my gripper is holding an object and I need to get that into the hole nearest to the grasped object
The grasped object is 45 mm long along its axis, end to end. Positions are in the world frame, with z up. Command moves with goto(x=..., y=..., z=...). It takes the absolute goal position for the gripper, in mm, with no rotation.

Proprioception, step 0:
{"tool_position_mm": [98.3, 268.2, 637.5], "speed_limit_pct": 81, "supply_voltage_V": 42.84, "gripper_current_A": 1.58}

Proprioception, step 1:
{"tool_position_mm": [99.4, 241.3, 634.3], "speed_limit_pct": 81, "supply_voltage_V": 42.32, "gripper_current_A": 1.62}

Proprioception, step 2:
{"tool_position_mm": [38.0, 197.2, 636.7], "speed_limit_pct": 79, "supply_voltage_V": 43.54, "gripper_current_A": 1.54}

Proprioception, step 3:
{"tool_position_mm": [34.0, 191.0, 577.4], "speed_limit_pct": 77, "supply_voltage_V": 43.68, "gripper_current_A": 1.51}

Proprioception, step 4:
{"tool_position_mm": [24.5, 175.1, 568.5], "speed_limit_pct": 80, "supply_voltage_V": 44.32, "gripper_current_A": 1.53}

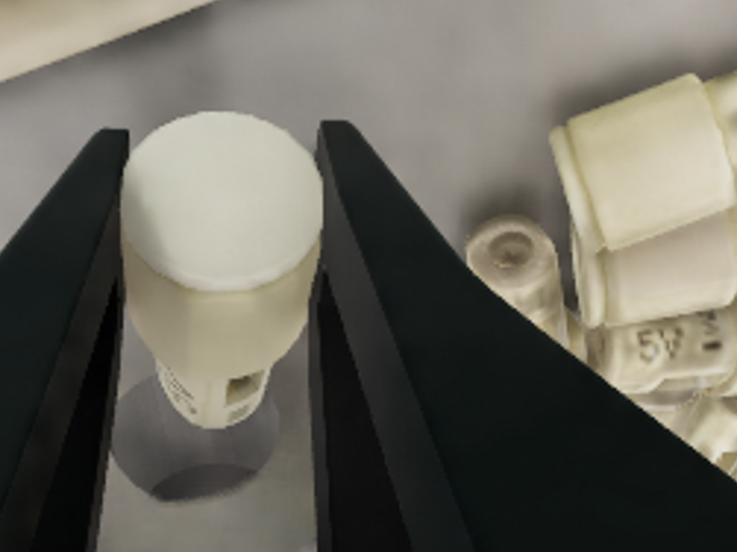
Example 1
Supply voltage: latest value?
44.32 V

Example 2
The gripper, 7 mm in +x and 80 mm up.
goto(x=31.5, y=175.1, z=648.5)
